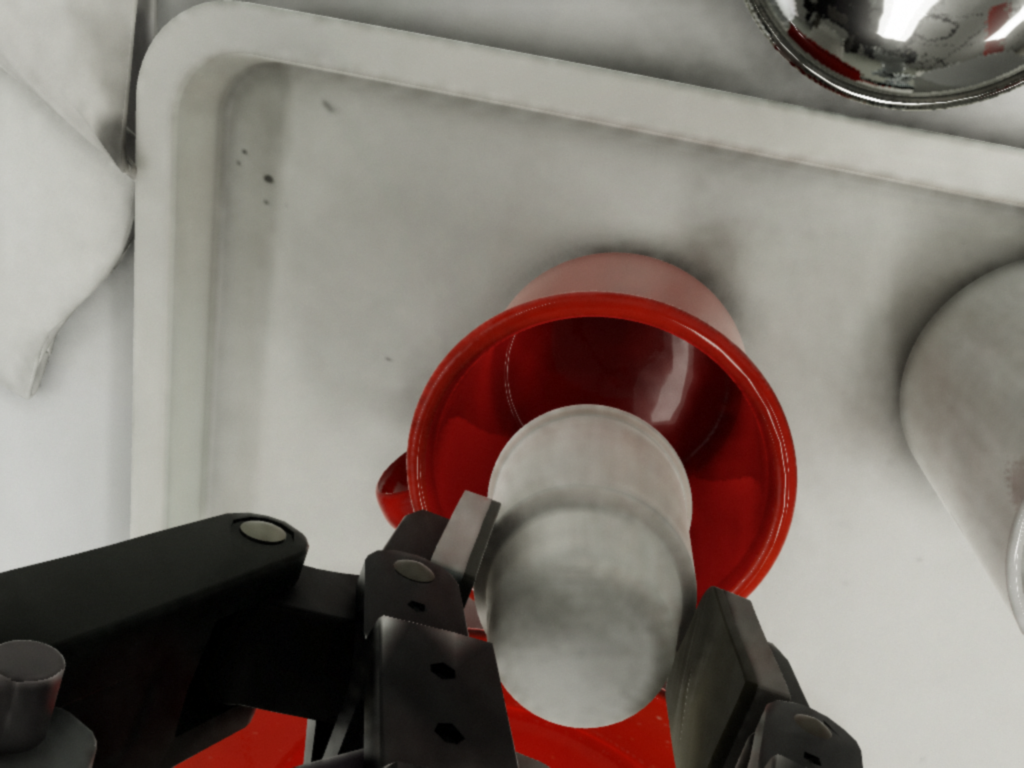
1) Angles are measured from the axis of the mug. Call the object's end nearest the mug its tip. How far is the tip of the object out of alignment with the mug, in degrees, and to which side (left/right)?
2 degrees, left

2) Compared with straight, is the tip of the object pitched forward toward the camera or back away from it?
The tip is pitched back away from the camera.

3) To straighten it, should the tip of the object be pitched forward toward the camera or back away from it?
The tip should be pitched forward toward the camera.

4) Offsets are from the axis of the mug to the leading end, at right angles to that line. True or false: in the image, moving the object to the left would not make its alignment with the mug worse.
False
